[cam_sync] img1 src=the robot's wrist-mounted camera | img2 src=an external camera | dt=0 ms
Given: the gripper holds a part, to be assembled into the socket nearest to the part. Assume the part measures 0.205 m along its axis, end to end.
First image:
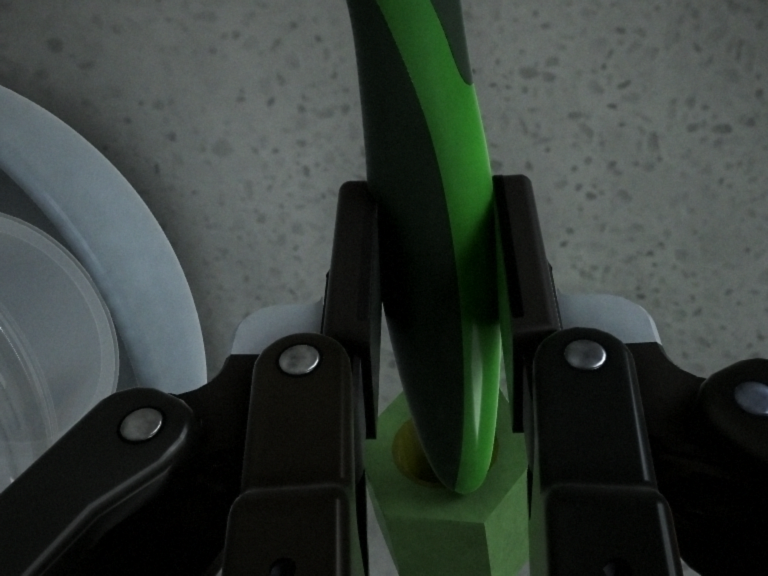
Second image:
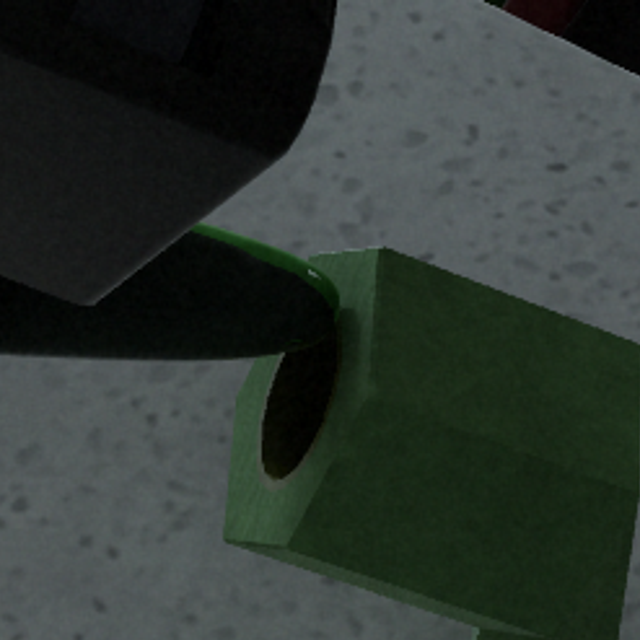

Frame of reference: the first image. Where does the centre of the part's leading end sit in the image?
[465, 488]
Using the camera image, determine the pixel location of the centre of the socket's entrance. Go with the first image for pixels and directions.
[444, 446]
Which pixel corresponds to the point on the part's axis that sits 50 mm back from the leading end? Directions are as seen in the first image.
[434, 255]
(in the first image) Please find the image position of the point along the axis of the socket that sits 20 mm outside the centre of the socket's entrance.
[433, 384]
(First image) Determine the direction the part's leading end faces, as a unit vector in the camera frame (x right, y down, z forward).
[0.15, 0.88, 0.45]
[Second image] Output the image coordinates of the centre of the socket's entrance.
[298, 396]
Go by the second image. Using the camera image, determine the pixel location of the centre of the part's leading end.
[339, 310]
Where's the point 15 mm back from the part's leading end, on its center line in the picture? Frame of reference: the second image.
[200, 291]
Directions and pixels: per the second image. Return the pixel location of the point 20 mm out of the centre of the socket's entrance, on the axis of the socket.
[131, 336]
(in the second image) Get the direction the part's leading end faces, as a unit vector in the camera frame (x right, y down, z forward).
[0.98, 0.12, 0.17]
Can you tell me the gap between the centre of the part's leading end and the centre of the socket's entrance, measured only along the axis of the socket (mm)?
0.5 mm
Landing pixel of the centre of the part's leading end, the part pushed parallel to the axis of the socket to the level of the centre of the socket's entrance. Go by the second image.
[344, 312]
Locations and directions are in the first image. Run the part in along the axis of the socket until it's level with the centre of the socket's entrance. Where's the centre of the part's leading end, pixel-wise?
[465, 489]
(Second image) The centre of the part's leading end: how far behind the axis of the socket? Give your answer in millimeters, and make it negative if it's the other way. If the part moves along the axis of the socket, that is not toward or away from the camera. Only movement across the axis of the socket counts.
-4.2
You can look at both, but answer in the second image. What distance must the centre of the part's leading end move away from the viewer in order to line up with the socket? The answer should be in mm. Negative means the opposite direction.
4.2
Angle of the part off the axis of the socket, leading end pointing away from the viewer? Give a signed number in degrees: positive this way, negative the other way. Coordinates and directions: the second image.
-11
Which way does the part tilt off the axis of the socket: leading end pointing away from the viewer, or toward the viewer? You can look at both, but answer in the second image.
toward
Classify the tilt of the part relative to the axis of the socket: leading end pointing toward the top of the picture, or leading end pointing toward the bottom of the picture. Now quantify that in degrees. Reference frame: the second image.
up, 12 deg
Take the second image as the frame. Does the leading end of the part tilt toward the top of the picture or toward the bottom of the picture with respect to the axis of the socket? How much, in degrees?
up, 12 deg
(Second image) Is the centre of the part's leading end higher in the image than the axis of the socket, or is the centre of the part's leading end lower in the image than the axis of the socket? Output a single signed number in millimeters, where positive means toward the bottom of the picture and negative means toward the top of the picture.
-10.1
